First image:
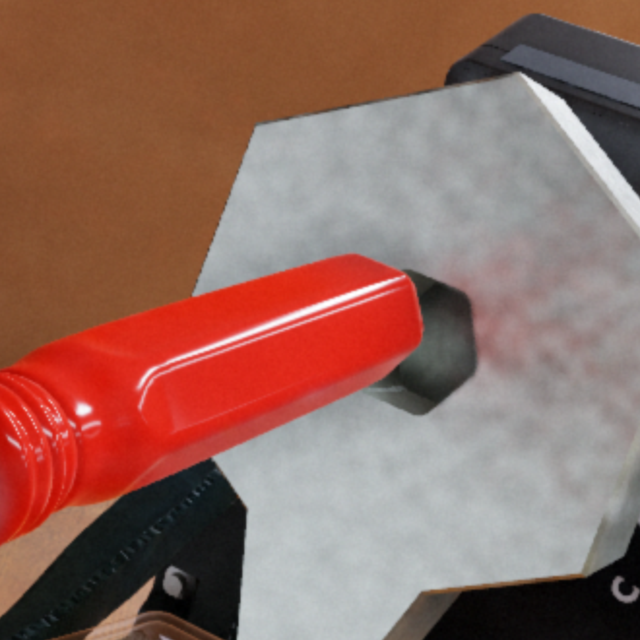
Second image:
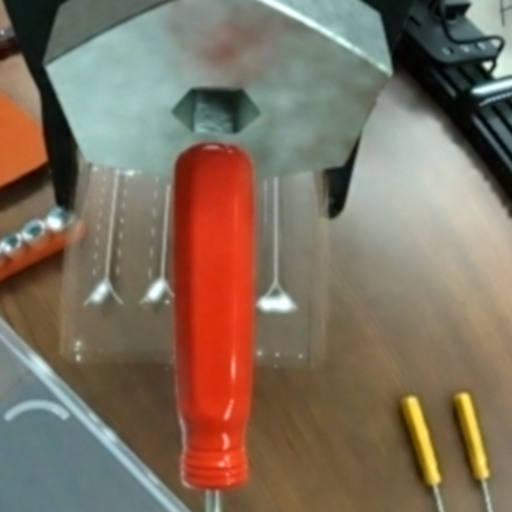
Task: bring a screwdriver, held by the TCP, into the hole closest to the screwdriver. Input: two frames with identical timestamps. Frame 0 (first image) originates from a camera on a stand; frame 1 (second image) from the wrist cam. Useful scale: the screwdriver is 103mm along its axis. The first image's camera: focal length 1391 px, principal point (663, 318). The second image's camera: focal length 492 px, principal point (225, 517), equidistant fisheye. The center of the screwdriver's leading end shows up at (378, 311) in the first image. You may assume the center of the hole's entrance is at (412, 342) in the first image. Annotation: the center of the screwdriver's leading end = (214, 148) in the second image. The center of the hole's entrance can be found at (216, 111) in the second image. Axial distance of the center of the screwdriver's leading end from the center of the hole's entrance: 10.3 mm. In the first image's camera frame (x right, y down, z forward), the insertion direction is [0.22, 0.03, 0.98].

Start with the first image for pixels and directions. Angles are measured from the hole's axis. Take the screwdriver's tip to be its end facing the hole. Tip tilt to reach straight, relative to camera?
3.1° away from the camera.
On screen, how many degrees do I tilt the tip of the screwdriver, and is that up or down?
12.2°, down
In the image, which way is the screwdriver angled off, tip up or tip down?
Tip up
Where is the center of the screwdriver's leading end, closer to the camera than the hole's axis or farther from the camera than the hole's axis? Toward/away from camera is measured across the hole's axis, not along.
Closer
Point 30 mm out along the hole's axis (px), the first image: (261, 336)
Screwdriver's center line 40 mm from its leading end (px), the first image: (86, 418)
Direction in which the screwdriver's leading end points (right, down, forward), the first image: [0.28, -0.18, 0.94]
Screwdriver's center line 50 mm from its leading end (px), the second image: (213, 467)
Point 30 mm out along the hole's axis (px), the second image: (212, 268)
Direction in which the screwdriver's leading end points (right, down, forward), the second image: [0.00, -0.94, -0.34]
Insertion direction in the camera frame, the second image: [0.01, -0.99, -0.13]
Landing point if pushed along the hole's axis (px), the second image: (215, 101)
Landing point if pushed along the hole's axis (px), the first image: (421, 315)
